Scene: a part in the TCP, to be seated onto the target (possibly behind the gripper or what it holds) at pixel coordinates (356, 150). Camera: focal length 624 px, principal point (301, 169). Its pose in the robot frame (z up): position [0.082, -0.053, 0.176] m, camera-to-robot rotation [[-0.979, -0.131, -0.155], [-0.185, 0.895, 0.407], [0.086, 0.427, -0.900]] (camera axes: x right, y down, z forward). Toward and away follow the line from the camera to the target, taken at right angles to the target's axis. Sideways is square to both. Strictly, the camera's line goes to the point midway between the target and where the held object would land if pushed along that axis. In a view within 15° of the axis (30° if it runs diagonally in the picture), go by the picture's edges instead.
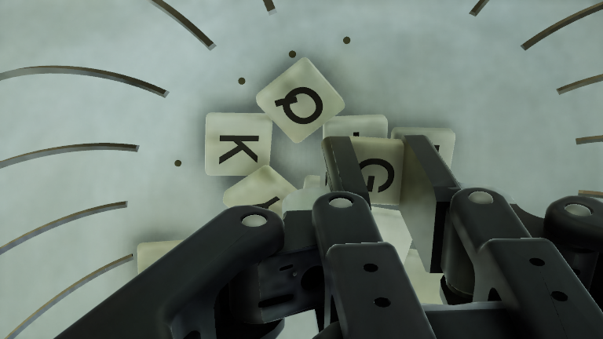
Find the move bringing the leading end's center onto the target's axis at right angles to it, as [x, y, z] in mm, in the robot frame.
[2.7, -0.4, 0.0]
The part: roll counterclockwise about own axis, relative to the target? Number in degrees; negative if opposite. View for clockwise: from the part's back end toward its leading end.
-7
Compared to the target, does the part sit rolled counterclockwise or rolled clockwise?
clockwise
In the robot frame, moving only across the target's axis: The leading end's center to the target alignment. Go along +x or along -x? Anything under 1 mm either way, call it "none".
+x
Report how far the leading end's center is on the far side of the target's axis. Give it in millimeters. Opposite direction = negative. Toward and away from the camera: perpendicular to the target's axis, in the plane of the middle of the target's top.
2
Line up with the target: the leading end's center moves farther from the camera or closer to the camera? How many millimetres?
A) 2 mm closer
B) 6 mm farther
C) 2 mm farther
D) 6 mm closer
A
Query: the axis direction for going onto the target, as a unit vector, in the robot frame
[0.00, 0.00, -1.00]
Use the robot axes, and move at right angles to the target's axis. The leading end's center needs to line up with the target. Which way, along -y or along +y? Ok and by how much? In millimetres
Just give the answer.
0 mm
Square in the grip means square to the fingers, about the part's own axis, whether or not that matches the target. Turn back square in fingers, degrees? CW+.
-5°
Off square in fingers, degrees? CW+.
+5°
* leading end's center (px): (371, 167)
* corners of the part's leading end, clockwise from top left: (342, 134), (409, 139), (398, 198), (334, 195)
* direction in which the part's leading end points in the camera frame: [-0.07, -0.44, 0.90]
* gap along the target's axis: 10 mm
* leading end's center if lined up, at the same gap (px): (362, 165)
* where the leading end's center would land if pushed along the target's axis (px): (364, 152)
